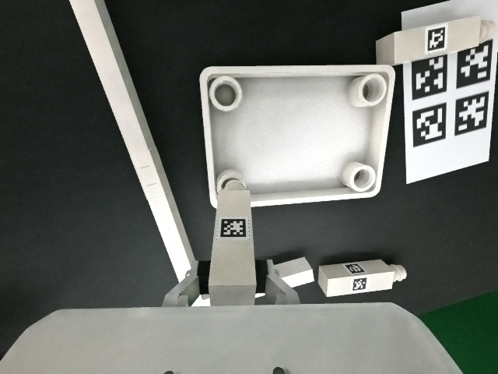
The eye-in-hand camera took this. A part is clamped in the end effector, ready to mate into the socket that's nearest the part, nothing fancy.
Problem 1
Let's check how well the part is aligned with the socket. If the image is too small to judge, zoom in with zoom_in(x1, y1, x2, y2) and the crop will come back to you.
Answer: zoom_in(180, 140, 280, 240)
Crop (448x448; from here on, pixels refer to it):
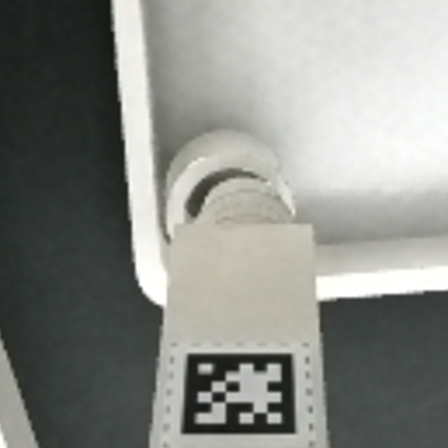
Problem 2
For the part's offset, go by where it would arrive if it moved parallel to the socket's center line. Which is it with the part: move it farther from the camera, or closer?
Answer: Move it farther from the camera, 3.3 mm.
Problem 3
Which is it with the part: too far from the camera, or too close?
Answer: Too close to the camera, 3.3 mm.
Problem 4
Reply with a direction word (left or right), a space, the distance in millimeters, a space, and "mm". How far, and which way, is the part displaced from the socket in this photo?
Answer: right 3.2 mm
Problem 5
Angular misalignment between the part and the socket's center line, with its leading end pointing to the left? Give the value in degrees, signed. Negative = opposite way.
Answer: -9
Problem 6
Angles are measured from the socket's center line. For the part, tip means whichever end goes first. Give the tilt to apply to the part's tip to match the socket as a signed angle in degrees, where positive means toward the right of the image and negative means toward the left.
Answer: -9°
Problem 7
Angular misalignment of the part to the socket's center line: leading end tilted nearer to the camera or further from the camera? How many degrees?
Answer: 18 degrees nearer
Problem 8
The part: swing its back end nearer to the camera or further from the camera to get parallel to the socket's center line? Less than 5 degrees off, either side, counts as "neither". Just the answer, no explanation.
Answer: Nearer
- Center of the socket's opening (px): (232, 215)
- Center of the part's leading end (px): (244, 209)
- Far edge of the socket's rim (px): (243, 259)
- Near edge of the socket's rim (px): (221, 169)
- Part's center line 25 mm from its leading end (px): (243, 274)
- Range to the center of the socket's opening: 26.6 cm
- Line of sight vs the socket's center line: 17 degrees
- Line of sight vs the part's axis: 36 degrees
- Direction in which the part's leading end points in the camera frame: [-0.04, -0.58, 0.81]
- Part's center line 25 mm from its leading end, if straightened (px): (252, 241)
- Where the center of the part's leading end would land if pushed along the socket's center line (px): (241, 199)
